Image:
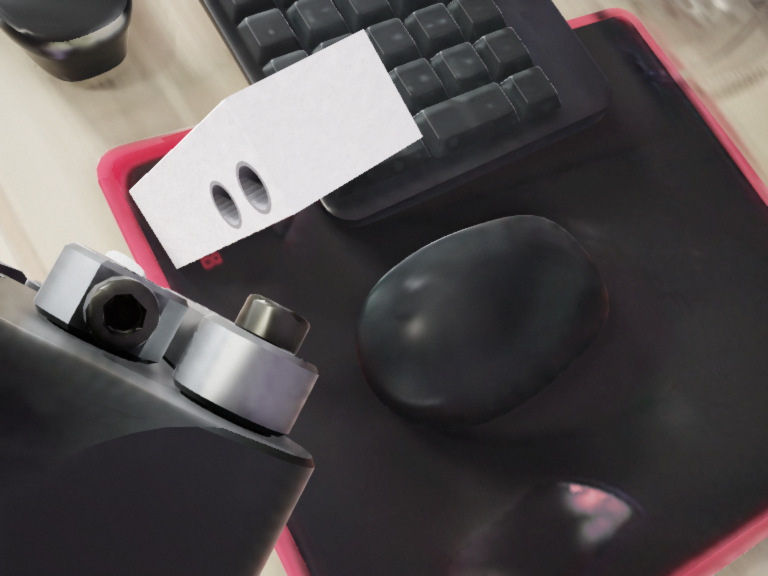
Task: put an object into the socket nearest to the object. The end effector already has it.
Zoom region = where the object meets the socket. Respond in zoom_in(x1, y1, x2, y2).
zoom_in(80, 100, 330, 350)
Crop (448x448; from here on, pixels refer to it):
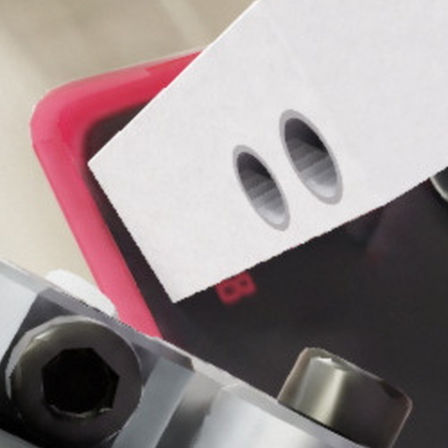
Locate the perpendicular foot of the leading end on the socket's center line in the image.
(87, 285)
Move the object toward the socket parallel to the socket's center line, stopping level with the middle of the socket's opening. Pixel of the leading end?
(312, 162)
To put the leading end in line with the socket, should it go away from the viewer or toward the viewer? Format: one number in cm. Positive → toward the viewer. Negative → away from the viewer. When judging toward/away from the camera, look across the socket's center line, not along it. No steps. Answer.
+0.01
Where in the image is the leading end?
(89, 290)
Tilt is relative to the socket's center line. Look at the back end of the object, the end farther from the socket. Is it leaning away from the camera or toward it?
Toward it
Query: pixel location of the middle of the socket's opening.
(310, 158)
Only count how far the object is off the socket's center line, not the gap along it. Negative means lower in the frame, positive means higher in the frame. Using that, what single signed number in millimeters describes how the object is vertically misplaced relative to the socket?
-0.7 mm
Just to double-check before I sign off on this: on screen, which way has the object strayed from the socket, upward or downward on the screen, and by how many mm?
Downward, 0.7 mm
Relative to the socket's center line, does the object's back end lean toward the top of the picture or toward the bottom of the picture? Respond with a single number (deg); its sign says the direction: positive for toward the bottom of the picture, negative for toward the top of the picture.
+21
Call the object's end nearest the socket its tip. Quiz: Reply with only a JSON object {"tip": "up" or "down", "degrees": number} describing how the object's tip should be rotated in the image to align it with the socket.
{"tip": "down", "degrees": 21}
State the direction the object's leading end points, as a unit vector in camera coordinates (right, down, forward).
[0.44, -0.76, 0.48]
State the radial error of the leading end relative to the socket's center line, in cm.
0.07
